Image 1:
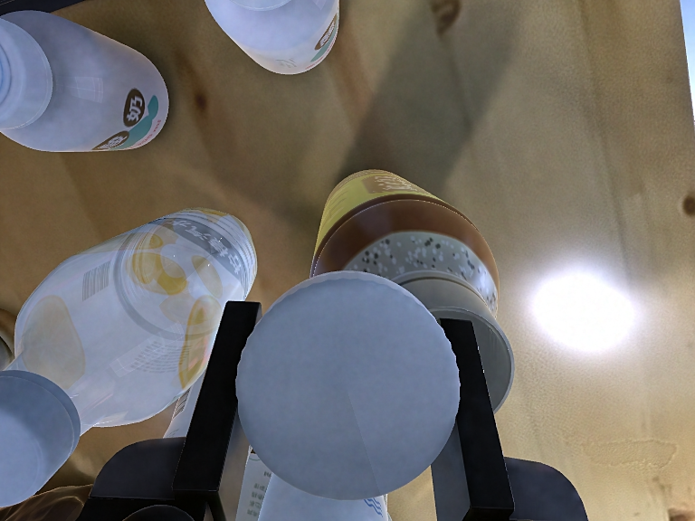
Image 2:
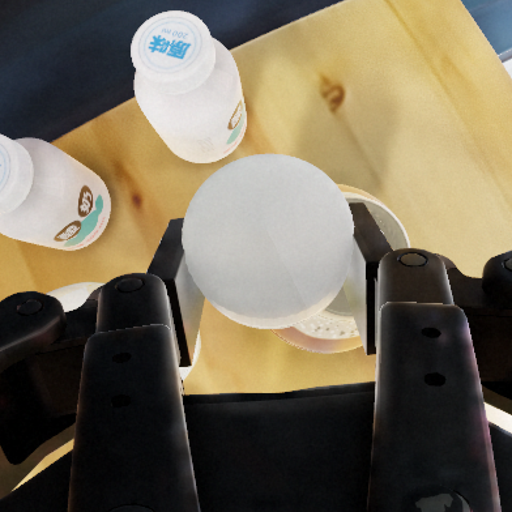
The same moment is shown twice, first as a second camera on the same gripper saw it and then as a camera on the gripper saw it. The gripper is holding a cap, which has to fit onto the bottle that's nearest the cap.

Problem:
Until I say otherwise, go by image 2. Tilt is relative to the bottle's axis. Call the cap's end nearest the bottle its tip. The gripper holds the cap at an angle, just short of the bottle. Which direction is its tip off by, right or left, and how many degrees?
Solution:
Right, 2 degrees
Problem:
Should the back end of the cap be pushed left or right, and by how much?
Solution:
Right, 2°
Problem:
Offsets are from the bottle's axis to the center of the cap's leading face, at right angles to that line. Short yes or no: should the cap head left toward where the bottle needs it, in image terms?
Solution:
No
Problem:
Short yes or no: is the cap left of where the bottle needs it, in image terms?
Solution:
Yes
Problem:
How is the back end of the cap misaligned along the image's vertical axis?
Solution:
Tilted up
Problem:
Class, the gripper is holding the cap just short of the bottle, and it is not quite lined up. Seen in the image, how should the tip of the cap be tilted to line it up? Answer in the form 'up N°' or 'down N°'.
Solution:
up 11°
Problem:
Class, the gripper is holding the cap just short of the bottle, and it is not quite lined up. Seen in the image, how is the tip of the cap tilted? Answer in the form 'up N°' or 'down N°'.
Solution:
down 11°
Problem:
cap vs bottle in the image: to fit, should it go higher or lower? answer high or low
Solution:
low
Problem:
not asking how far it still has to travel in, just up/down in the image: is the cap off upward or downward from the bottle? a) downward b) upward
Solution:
b
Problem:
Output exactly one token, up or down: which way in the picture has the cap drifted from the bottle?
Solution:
up
